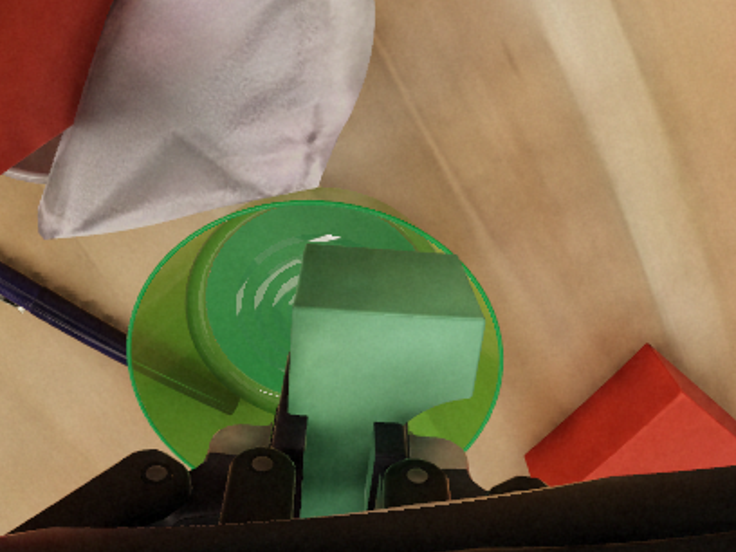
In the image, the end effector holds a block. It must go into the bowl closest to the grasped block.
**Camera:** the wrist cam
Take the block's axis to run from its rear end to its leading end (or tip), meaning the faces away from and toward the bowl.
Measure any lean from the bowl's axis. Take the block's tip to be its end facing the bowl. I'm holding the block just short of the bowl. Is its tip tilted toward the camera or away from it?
Away from the camera.
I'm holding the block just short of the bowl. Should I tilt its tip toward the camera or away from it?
Toward the camera.
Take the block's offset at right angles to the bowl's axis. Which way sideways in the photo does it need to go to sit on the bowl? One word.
left
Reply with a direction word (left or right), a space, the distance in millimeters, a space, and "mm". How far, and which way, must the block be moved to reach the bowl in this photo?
left 16 mm
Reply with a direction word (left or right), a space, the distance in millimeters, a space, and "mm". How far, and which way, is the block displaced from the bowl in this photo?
right 16 mm
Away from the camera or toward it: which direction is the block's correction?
Away from the camera.
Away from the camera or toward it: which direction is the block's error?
Toward the camera.
